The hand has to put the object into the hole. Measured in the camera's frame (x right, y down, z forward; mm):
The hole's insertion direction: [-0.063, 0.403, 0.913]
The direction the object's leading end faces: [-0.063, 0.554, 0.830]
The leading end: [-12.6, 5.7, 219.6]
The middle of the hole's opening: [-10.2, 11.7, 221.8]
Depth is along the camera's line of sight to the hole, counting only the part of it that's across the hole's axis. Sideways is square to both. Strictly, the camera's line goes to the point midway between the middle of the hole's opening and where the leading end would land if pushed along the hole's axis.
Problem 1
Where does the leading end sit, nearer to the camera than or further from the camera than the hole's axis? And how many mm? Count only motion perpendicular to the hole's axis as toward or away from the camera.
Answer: 5 mm further
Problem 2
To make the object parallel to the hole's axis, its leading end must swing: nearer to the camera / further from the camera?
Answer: Further
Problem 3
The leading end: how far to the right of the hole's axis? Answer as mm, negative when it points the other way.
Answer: -3
